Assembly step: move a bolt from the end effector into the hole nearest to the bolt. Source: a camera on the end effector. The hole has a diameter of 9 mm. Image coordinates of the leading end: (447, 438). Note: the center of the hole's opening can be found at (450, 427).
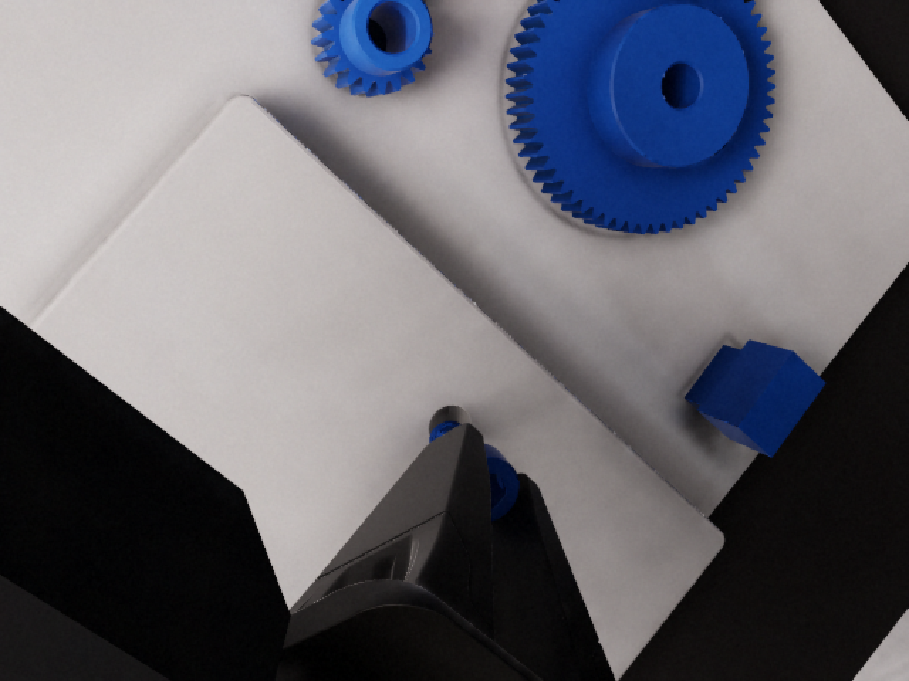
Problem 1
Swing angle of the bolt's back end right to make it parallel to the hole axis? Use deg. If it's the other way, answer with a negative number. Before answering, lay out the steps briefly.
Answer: Leading end at (447, 438)
10 mm back along its center line: (460, 455)
If it were straight, that would be at (464, 451)
The difference has a component of 4.1 px left
At about 4.82 px/mm, that's 4.1 / 4.82 = 0.9 mm
Its back end leans asin(0.9 / 10) = 5° that way, so its leading end points right
So: 5

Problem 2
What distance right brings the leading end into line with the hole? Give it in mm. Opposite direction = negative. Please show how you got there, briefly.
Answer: Leading end at (447, 438), hole at (450, 427)
Gap along the axis ≈ 2.1 mm
Pushed straight in, it lands at (444, 435)
Its miss has a component of 5.7 px left
Scale that way ≈ 4.56 px/mm
Offset = 5.7 / 4.56 = 1.3 mm
So: 1.3

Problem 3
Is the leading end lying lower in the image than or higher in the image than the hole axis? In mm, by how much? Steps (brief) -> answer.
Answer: Leading end at (447, 438), hole at (450, 427)
Gap along the axis ≈ 2.1 mm
Pushed straight in, it lands at (444, 435)
Its miss has a component of 8.3 px toward the bottom of the picture
Scale that way ≈ 4.65 px/mm
Offset = 8.3 / 4.65 = 1.8 mm
So: lower, 1.8 mm

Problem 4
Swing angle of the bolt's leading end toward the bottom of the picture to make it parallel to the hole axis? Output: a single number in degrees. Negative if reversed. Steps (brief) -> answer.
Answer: Leading end at (447, 438)
10 mm back along its center line: (460, 455)
If it were straight, that would be at (464, 451)
The difference has a component of 3.4 px toward the bottom of the picture
At about 4.9 px/mm, that's 3.4 / 4.9 = 0.7 mm
Its back end leans asin(0.7 / 10) = 4° that way, so its leading end points toward the top of the picture
So: 4
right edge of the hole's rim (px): (470, 425)
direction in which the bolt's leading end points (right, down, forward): [-0.25, -0.24, 0.94]
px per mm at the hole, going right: 4.6
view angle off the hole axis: 24 degrees
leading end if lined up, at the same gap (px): (453, 429)
